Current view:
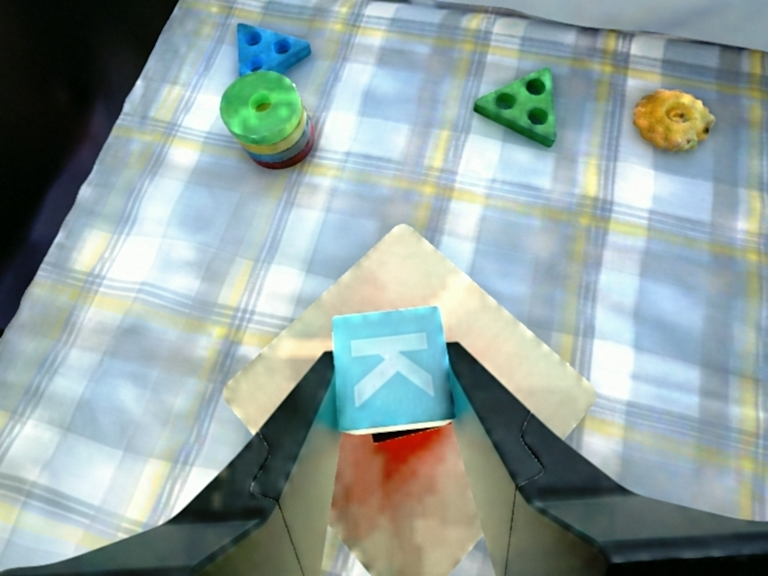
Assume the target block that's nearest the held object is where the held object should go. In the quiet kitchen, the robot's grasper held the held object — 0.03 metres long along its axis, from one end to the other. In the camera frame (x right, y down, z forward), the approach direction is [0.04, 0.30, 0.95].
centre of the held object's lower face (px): [394, 382]
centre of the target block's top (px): [406, 387]
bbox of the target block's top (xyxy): [352, 333, 463, 445]
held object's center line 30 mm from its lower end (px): [391, 365]
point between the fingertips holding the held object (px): [386, 361]
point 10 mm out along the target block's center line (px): [407, 384]
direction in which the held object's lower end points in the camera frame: [0.05, 0.35, 0.93]

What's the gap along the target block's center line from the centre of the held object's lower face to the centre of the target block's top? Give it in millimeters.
Can't tell exactly when looking along the axis: roughly 0 to 9 mm. A side view would settle it.
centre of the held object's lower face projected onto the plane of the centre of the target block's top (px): [395, 383]
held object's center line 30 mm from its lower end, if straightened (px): [392, 372]

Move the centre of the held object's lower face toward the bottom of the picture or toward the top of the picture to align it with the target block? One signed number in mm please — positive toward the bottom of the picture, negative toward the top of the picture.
+1.3

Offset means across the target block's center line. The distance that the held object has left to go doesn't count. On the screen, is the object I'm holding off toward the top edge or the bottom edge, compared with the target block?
top

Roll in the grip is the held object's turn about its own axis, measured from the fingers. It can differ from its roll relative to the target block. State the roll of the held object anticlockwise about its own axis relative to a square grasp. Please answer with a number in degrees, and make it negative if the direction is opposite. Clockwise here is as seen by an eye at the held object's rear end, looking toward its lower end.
+2

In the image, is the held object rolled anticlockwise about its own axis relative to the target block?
no

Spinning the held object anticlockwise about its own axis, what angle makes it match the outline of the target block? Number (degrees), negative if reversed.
+8

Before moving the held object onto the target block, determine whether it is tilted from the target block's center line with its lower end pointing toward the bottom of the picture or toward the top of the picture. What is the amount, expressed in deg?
down, 3°

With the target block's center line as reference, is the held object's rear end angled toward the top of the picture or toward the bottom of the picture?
up
